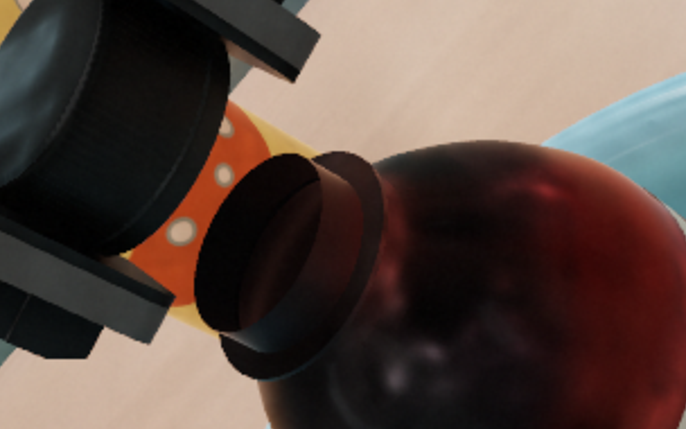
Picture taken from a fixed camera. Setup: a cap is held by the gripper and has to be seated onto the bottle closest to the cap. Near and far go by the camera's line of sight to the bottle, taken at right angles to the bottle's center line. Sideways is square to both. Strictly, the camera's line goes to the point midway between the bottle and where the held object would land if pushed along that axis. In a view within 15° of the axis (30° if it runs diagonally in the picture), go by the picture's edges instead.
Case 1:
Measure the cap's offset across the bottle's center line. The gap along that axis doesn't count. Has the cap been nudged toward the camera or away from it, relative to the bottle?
Away from it

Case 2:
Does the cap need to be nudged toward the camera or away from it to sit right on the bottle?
Toward it

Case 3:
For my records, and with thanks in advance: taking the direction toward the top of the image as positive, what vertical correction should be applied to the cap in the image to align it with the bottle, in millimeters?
-4.9 mm

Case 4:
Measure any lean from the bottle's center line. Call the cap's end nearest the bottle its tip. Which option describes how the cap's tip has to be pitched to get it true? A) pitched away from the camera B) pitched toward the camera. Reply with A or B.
A

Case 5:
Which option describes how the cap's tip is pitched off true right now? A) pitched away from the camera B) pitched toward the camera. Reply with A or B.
B

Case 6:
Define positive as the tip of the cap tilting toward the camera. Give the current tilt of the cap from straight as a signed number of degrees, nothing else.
2
